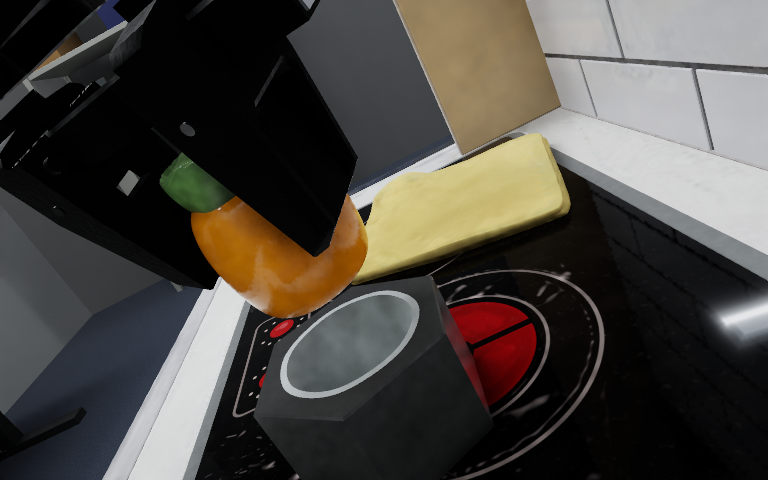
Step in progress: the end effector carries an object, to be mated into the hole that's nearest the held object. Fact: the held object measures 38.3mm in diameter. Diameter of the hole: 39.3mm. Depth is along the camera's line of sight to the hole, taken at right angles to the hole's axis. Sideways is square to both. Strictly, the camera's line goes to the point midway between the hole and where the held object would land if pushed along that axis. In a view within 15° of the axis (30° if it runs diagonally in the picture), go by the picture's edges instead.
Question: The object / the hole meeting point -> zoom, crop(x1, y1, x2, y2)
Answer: crop(220, 200, 490, 470)
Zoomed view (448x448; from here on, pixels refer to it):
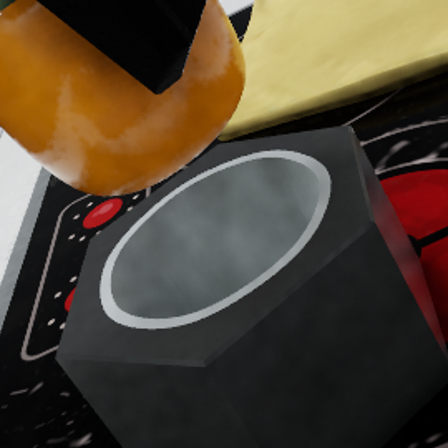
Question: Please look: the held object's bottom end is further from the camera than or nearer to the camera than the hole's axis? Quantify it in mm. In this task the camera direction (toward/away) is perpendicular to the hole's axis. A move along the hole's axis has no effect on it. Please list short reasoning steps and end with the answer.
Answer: Bottom at (168, 135), hole at (212, 231)
Gap along the axis ≈ 17.9 mm
Pushed straight in, it lands at (219, 219)
Its miss has a component of 6.2 px further from the camera
Scale that way ≈ 2.84 px/mm
Offset = 6.2 / 2.84 = 2.2 mm
=> Further, 2.2 mm
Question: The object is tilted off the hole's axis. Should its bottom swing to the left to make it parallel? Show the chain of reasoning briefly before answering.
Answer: Bottom at (168, 135)
10 mm back along its center line: (133, 89)
If it were straight, that would be at (137, 85)
The difference has a component of 5.6 px to the left
At about 6.4 px/mm, that's 5.6 / 6.4 = 0.9 mm
Its upper end leans asin(0.9 / 10) = 5° that way, so its bottom points to the right
=> Yes
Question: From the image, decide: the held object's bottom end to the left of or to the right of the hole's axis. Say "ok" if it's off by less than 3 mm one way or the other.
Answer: ok
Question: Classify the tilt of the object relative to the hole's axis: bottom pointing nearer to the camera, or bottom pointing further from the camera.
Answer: Further
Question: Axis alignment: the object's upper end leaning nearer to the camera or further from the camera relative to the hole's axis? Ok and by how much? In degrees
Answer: Nearer, 2 degrees
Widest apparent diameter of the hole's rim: 238 px
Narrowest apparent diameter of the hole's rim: 115 px
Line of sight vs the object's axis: 66 degrees
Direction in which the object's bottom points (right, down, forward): [0.50, 0.76, 0.41]
